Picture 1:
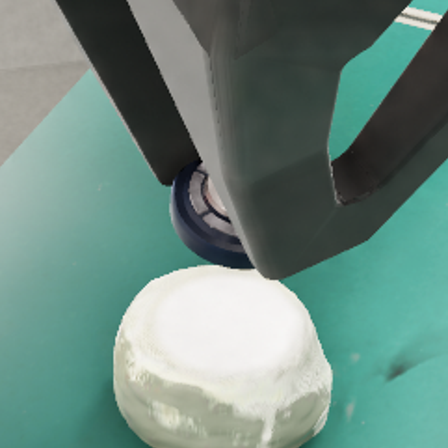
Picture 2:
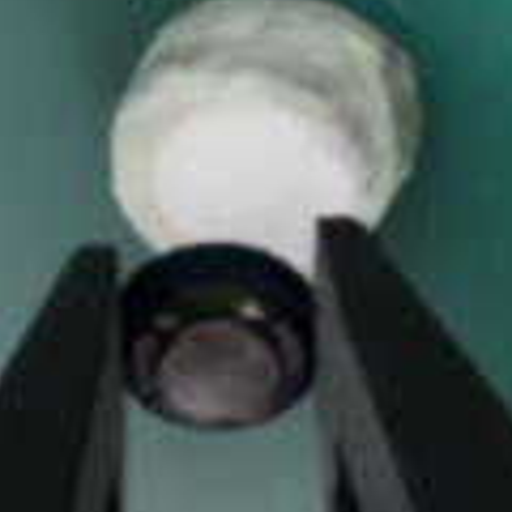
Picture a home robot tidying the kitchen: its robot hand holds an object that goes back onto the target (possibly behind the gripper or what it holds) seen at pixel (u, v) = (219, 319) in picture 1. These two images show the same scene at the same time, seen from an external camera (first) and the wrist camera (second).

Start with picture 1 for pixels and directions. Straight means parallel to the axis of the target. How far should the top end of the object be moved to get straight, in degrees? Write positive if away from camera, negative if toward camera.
+11°

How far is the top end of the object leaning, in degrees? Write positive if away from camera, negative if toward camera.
-11°

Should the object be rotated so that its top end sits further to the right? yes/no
no

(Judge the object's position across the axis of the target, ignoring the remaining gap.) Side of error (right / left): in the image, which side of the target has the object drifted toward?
Right

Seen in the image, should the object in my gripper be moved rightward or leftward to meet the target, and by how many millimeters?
Leftward, 2.2 mm
